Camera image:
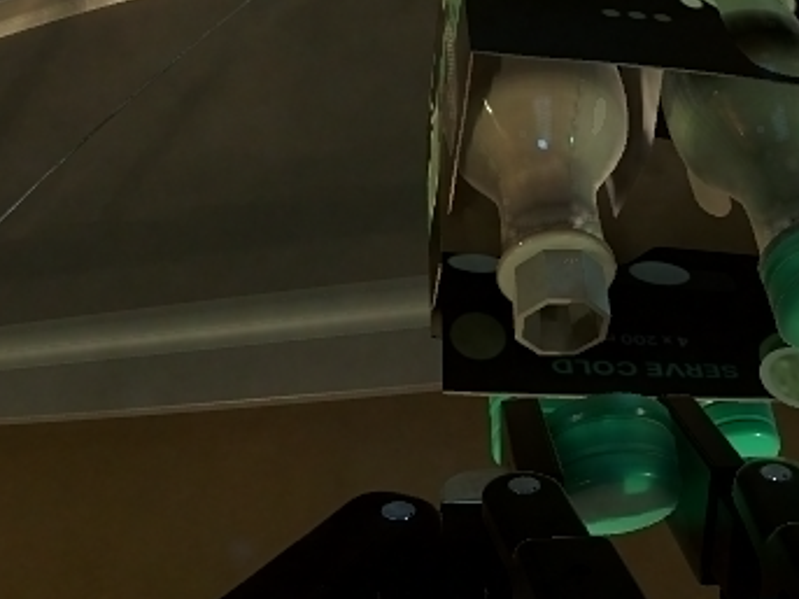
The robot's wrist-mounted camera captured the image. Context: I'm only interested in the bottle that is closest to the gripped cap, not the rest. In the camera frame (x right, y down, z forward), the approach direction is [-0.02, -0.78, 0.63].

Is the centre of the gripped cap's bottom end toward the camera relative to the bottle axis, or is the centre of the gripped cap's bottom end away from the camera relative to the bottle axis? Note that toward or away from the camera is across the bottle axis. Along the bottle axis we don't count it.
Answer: Toward
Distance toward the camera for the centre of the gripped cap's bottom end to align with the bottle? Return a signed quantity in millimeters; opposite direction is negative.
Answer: -2.8
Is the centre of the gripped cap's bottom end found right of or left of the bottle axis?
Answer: Right
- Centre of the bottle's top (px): (562, 327)
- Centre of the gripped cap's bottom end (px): (603, 427)
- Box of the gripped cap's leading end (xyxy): [534, 390, 670, 460]
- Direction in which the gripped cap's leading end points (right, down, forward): [-0.03, -0.79, 0.62]
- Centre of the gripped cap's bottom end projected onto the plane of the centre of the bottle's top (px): (588, 316)
